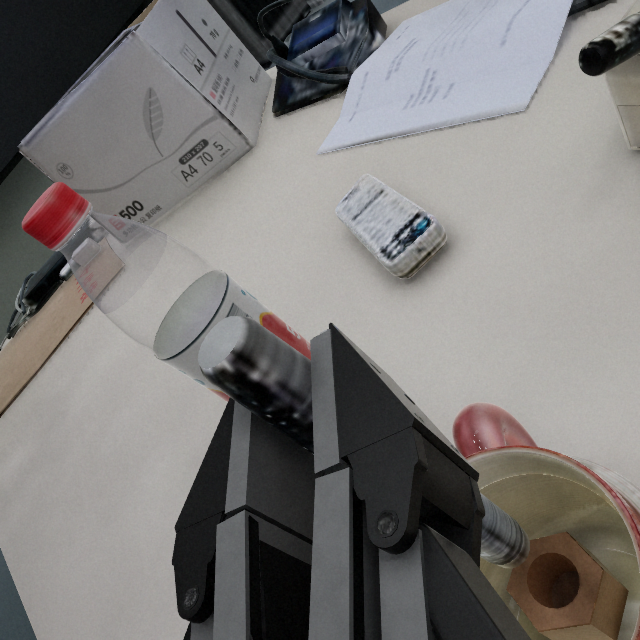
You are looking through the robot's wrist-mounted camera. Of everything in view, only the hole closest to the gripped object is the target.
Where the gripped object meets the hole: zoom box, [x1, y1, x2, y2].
[450, 470, 620, 640]
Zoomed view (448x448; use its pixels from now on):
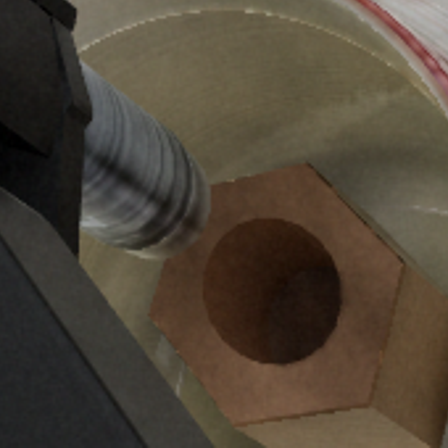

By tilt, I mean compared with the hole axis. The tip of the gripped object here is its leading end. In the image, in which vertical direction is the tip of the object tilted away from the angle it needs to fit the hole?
Up

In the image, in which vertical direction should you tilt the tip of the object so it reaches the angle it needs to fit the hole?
Down

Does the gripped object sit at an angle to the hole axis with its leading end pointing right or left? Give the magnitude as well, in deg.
left, 1°

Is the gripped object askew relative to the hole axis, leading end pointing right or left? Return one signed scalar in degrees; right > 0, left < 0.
-1

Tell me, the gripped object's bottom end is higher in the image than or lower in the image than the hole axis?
higher

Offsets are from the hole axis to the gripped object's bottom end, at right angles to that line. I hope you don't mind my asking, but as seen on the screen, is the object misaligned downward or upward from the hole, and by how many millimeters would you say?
Upward, 6.0 mm

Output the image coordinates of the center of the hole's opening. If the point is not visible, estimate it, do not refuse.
(270, 289)

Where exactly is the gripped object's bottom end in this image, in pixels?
(159, 202)

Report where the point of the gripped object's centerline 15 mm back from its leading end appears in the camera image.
(110, 168)

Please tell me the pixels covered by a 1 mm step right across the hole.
6.9

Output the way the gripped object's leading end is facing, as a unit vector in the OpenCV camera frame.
[0.62, 0.53, 0.57]

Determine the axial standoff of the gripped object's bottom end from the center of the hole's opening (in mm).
22.9 mm

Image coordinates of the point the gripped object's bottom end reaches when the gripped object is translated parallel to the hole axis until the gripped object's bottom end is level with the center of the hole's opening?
(231, 254)

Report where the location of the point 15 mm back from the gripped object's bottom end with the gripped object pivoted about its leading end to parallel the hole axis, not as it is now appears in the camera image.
(108, 165)
